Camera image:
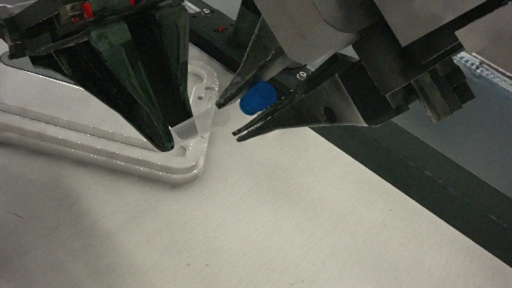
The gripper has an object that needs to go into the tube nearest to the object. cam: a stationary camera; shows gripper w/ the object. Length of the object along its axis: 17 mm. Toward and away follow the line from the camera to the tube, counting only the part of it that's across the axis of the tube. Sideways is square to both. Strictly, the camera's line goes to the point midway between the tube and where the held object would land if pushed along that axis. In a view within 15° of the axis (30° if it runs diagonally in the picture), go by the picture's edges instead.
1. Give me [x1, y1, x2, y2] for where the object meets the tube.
[190, 50, 290, 150]
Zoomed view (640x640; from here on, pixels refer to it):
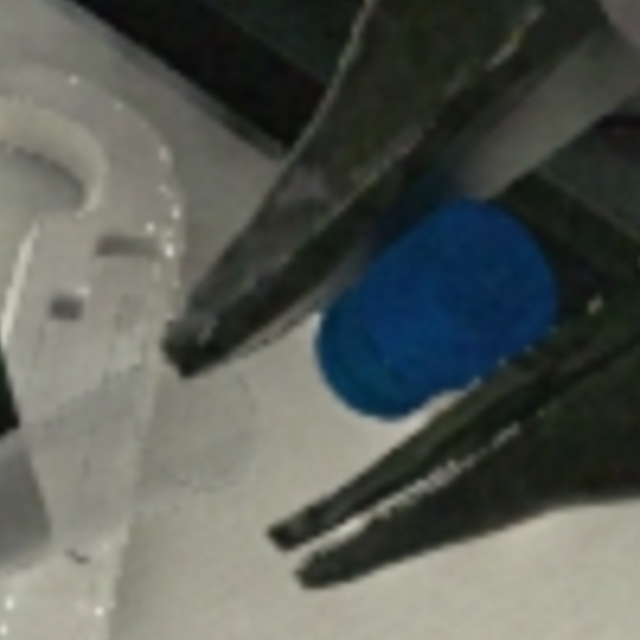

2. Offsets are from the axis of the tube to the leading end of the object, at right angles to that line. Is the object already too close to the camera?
No

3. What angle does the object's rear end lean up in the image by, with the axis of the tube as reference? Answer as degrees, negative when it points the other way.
+7

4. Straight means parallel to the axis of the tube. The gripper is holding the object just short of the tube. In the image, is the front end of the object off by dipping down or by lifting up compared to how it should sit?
down

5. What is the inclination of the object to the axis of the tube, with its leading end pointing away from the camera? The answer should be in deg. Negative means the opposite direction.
-6

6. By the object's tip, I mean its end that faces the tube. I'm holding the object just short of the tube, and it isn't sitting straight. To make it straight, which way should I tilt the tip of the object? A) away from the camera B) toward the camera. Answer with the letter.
A

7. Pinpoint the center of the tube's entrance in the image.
[198, 417]

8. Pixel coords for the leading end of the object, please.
[363, 364]

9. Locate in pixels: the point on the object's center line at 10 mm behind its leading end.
[437, 311]

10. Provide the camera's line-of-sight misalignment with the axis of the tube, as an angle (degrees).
36°

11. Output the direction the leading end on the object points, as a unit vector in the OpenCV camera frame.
[-0.59, 0.35, 0.73]

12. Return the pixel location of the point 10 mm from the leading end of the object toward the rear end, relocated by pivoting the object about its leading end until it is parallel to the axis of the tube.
[436, 329]

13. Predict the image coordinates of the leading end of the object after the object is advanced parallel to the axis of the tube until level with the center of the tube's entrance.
[257, 413]
